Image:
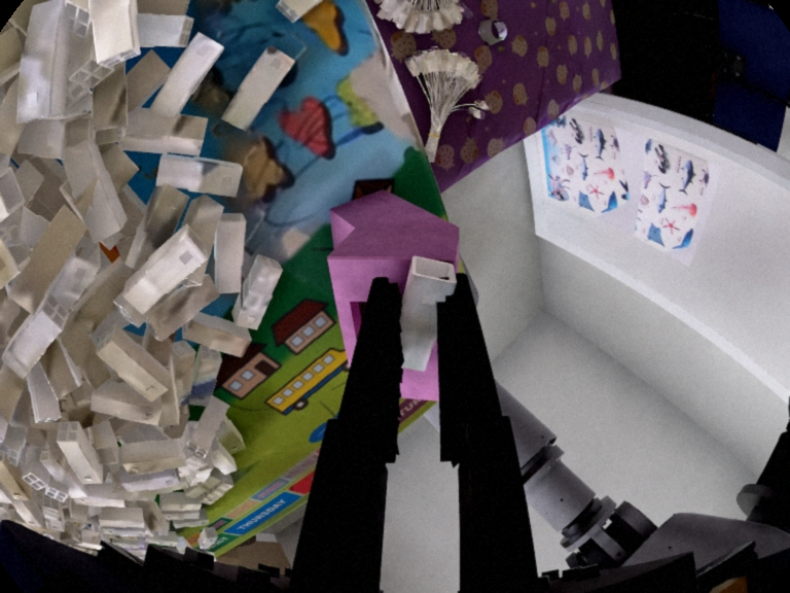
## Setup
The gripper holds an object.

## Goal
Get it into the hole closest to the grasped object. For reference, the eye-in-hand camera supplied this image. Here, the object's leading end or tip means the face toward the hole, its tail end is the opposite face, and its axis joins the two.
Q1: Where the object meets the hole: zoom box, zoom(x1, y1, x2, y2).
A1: zoom(290, 120, 690, 520)
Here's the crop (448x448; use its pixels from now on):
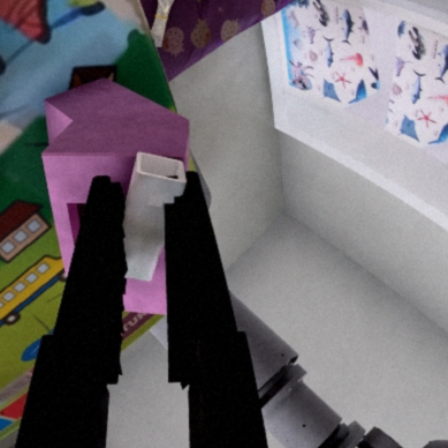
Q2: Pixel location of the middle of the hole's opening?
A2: (99, 252)
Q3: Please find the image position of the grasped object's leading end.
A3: (145, 208)
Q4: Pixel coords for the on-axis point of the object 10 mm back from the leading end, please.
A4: (145, 235)
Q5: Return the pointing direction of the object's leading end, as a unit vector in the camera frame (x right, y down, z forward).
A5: [0.07, -0.51, 0.86]
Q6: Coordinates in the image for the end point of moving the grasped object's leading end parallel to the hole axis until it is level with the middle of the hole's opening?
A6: (148, 199)
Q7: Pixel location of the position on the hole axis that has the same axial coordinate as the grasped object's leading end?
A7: (95, 262)
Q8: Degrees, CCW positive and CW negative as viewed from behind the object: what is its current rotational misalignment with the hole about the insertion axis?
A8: -15.7°
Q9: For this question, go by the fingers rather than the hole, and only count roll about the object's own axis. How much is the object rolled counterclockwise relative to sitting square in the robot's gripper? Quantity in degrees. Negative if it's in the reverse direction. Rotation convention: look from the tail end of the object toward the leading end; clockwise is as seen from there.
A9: -16.2
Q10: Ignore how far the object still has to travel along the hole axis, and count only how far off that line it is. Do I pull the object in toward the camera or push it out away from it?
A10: Push it out away from the camera, 20.6 mm.
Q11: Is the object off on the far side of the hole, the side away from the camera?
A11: No
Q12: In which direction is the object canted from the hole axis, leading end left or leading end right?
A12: Left
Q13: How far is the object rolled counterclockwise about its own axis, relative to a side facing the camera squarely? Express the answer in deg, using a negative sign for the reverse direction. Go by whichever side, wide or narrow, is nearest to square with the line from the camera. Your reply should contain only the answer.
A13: -12.6
